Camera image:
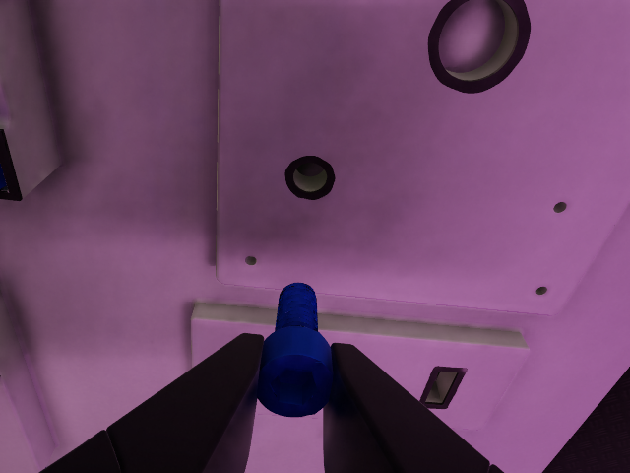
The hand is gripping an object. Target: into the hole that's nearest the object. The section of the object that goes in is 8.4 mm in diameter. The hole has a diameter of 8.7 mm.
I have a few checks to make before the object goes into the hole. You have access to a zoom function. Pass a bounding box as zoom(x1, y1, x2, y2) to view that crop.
zoom(110, 103, 480, 473)
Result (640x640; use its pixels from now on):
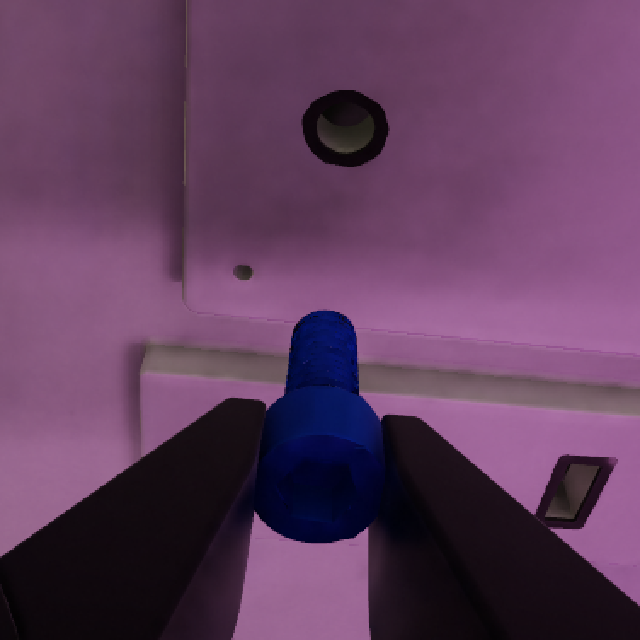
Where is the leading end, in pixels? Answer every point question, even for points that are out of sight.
(324, 338)
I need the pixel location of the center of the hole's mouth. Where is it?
(345, 129)
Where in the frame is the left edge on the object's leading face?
(291, 338)
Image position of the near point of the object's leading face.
(324, 309)
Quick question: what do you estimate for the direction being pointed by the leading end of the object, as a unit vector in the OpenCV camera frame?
[-0.04, -0.37, 0.93]
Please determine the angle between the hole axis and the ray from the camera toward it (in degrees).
27
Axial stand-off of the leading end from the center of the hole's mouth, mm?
30 mm
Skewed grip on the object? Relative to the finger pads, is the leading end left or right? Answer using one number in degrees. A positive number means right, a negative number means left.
-1
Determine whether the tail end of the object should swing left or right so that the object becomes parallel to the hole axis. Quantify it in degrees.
1° left
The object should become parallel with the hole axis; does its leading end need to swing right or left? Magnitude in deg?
1° right
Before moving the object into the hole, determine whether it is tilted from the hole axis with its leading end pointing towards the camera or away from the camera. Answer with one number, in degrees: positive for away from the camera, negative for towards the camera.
12
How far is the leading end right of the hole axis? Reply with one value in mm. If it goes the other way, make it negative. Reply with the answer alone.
-2
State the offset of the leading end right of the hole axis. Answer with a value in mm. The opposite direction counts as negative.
-2
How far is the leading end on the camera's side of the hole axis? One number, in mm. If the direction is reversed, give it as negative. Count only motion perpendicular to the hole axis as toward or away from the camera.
-14
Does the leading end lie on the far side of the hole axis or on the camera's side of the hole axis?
Far side
